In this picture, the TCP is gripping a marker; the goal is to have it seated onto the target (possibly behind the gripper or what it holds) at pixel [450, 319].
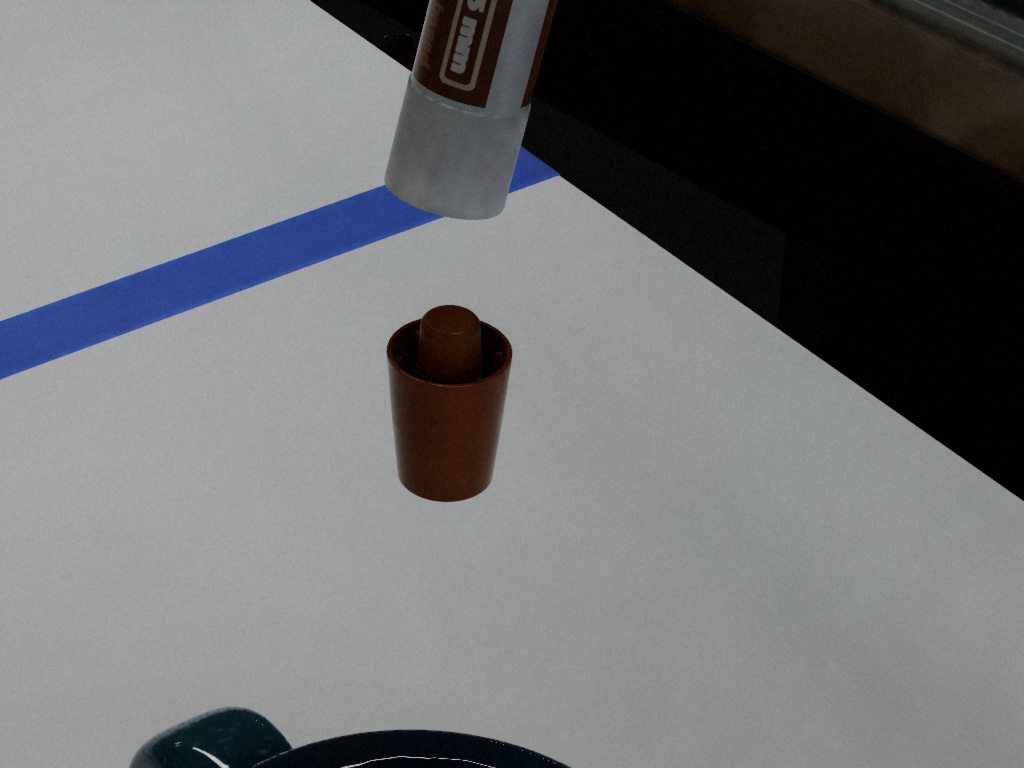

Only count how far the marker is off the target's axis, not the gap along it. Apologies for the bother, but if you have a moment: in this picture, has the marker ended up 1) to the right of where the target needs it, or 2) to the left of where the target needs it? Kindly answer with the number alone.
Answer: 2
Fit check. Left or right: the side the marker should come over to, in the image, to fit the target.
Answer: Right
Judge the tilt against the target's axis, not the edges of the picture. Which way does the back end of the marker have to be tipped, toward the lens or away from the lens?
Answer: Toward the lens
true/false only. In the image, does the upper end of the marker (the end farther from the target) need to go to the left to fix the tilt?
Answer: true
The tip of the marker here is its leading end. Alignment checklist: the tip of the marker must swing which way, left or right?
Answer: right
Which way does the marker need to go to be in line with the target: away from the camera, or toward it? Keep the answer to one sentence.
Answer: It needs to go toward the camera.
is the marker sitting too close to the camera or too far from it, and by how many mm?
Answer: too far from the camera, 2.6 mm
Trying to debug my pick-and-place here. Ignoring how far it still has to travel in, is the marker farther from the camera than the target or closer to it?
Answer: Farther
